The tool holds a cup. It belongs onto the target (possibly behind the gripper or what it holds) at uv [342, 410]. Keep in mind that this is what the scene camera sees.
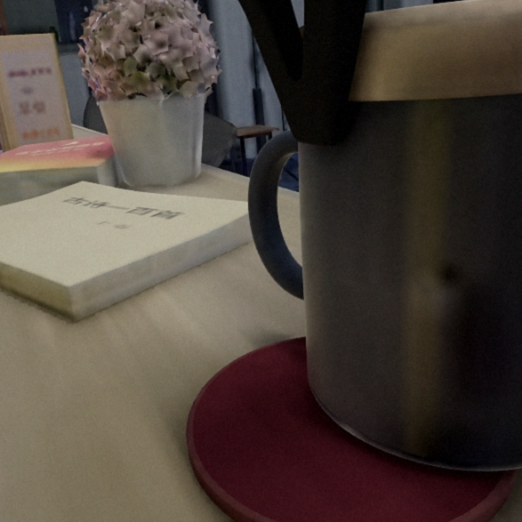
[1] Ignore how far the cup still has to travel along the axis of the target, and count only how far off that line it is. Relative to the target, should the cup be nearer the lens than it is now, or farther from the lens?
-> Nearer
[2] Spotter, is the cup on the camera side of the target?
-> No
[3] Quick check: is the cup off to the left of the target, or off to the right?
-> It's off to the right.
